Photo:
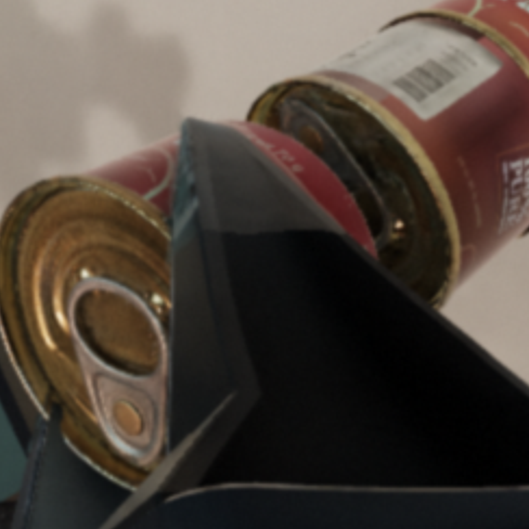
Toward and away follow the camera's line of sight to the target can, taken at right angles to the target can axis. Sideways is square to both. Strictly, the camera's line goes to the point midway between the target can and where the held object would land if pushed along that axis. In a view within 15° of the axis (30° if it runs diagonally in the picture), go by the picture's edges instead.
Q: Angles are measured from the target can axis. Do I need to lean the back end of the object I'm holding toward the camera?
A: No.
